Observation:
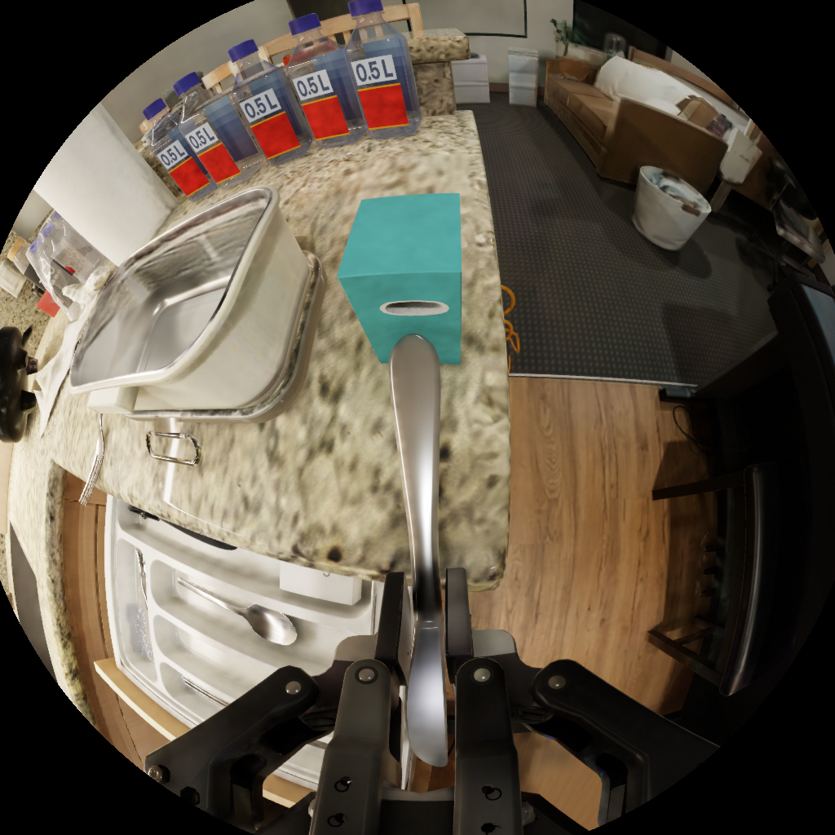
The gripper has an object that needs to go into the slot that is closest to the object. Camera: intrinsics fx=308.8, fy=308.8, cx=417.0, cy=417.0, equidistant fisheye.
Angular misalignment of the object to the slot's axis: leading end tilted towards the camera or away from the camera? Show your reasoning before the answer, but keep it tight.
If it were straight, the object would be seen about 58° from end-on
It's seen about 68° from end-on
Its tail end leans 68 - 58 = 10° away from the camera, so its leading end points towards the camera
=> Towards

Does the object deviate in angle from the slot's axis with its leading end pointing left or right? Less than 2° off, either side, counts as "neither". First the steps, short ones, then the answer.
Leading end at [412, 333]
50 mm back along its center line: [418, 467]
If it were straight, that would be at [400, 465]
The difference has a component of 18.5 px right
At about 2.91 px/mm, that's 18.5 / 2.91 = 6.4 mm
Its tail end leans asin(6.4 / 50) = 7° that way, so its leading end points left
=> Left

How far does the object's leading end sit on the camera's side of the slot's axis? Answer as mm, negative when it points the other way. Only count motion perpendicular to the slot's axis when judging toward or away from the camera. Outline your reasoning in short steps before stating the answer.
Leading end at [412, 333], slot at [413, 308]
Gap along the axis ≈ 5.8 mm
Pushed straight in, it lands at [413, 321]
Its miss has a component of 13.1 px away from the camera
Scale that way ≈ 1.5 px/mm
Offset = 13.1 / 1.5 = 8.7 mm
=> -8.7

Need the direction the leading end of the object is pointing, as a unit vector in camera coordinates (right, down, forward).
[-0.05, -0.99, 0.12]

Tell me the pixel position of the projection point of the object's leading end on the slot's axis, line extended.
[412, 321]
